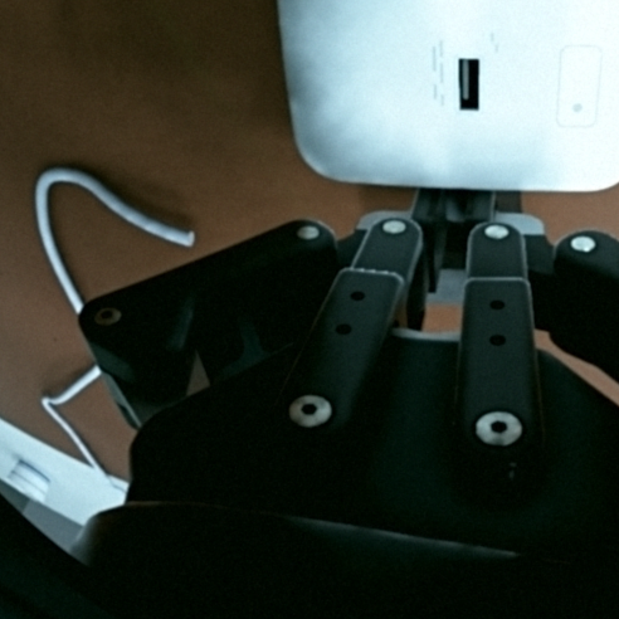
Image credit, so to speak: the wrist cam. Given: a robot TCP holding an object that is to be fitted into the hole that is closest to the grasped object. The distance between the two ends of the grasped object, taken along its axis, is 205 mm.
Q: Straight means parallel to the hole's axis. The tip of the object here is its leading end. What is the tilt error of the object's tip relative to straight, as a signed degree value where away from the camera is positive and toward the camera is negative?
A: -4°
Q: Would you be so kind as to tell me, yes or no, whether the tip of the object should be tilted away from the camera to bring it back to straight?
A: Yes
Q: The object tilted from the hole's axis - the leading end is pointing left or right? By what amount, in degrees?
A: left, 1°
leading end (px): (460, 214)
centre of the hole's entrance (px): (461, 238)
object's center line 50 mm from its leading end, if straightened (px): (455, 59)
